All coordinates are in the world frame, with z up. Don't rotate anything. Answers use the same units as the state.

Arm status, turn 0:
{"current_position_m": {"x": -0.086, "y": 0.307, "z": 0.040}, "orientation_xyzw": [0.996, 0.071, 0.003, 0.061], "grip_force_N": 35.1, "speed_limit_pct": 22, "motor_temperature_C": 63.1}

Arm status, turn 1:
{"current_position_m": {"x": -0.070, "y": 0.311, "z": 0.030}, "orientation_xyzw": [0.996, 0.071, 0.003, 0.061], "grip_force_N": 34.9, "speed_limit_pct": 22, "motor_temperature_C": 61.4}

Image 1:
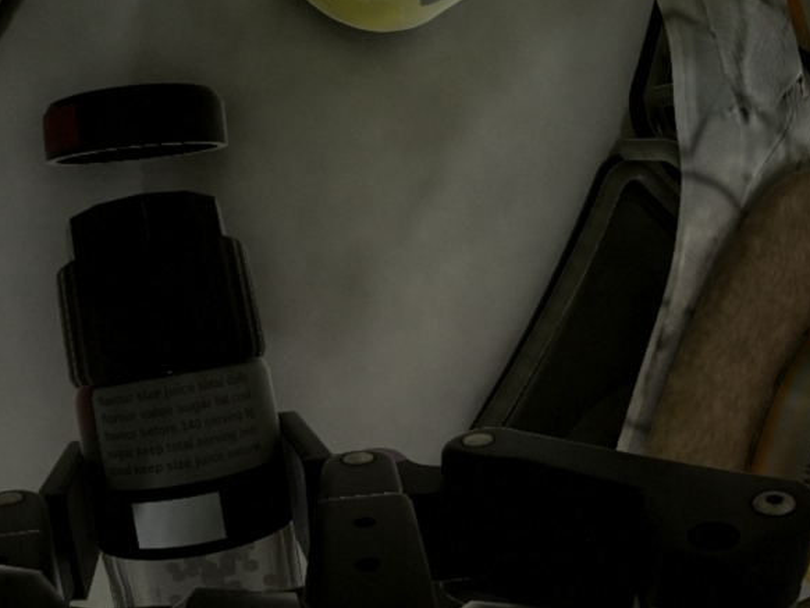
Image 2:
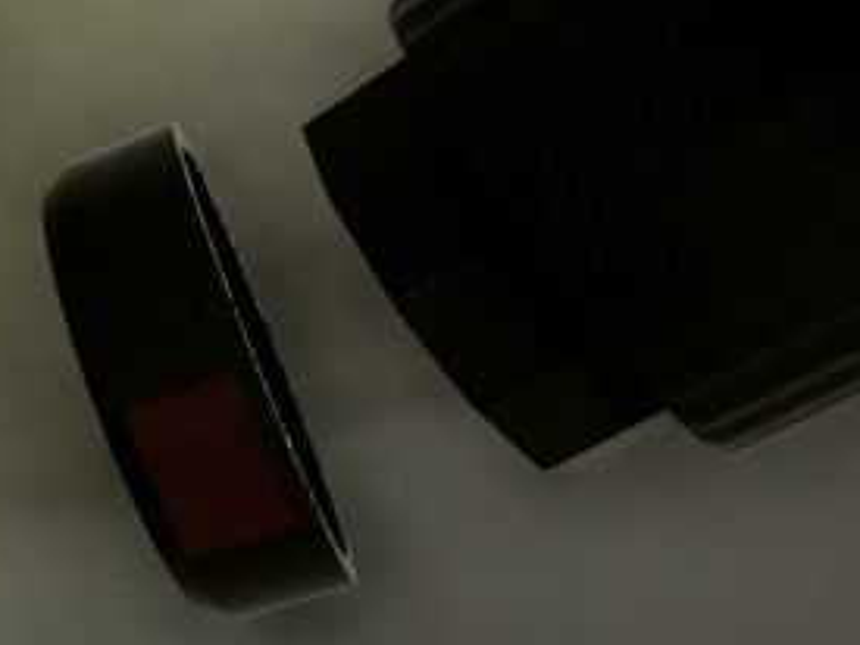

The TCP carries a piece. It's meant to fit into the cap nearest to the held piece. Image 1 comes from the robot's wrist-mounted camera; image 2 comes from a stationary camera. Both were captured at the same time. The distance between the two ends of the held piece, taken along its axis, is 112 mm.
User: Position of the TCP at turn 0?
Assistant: {"x": -0.086, "y": 0.307, "z": 0.040}
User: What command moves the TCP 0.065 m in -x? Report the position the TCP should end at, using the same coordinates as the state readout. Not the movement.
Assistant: {"x": -0.135, "y": 0.311, "z": 0.030}
